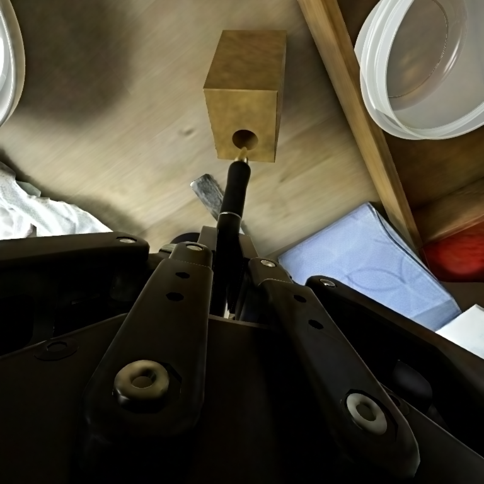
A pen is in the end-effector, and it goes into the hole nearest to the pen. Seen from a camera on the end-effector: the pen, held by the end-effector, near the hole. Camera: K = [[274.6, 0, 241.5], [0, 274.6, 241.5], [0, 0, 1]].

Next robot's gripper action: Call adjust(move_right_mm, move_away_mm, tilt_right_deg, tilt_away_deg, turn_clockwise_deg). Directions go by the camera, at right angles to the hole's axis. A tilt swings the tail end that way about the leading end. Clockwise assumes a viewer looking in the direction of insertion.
adjust(-0.4, 4.9, 0, 0, 0)
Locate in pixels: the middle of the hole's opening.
(245, 140)
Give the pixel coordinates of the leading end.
(244, 148)
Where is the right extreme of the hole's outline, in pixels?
(258, 143)
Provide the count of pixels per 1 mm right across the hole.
1.7
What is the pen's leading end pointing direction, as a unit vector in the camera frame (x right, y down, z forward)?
[0.15, -0.89, 0.43]
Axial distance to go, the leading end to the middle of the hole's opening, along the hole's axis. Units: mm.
11.0 mm
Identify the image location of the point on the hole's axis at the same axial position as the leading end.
(242, 154)
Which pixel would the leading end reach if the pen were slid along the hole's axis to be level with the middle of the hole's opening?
(247, 134)
